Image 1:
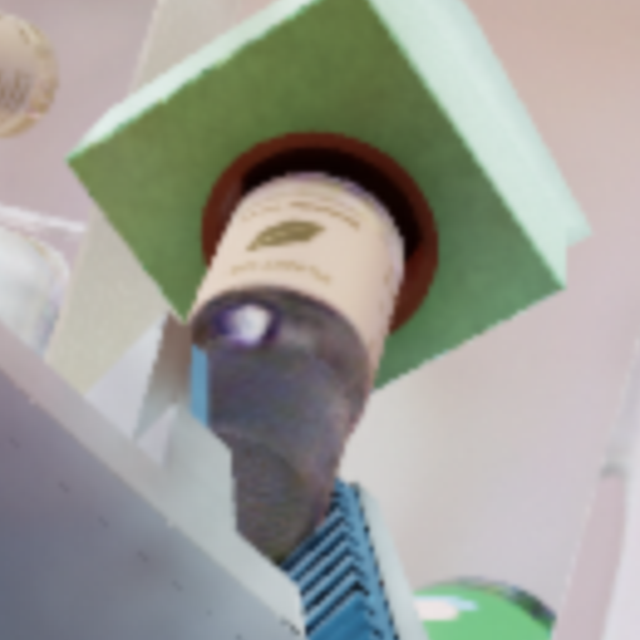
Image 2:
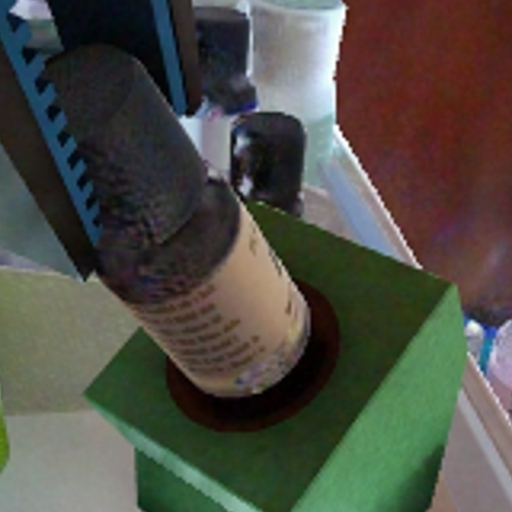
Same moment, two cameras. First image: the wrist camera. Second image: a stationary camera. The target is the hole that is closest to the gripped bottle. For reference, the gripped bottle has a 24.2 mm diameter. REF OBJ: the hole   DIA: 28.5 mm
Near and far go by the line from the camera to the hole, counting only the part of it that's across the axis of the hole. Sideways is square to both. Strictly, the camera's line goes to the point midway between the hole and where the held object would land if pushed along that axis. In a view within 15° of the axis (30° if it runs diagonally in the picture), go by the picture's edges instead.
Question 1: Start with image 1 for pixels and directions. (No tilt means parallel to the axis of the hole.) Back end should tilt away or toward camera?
toward

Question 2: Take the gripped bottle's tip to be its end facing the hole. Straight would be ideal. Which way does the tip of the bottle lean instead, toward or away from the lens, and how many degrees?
Toward the lens, 4°
